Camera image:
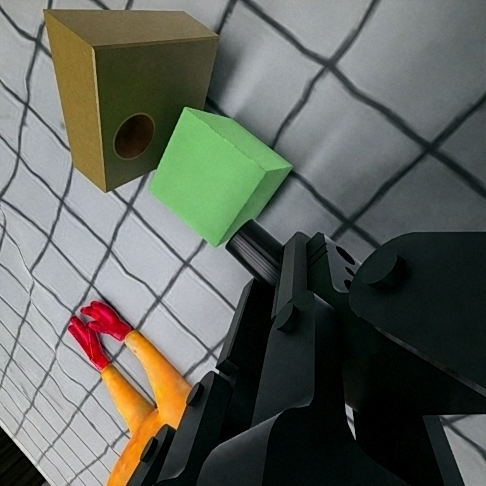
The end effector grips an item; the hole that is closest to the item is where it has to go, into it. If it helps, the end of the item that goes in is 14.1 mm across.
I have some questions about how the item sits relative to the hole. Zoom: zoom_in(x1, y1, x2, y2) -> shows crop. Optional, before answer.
zoom_in(40, 60, 280, 300)
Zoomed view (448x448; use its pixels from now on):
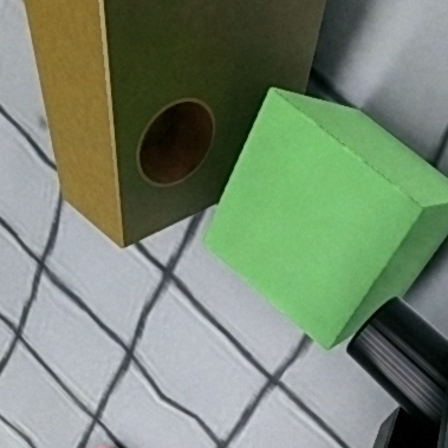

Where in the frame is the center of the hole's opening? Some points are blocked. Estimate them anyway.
(178, 144)

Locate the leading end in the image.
(370, 322)

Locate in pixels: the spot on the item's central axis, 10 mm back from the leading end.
(412, 361)

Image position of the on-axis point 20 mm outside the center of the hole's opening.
(256, 207)

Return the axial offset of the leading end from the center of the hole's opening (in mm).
49.9 mm

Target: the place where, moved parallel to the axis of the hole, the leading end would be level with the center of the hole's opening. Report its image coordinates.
(170, 160)

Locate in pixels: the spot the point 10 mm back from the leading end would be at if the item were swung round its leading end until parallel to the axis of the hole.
(414, 358)

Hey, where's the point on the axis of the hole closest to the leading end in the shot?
(381, 308)

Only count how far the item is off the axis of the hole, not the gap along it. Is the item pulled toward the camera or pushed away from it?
pushed

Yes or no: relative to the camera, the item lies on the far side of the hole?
Yes

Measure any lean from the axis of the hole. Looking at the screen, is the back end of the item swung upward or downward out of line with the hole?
downward

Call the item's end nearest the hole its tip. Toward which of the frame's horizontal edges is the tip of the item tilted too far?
Toward the top edge
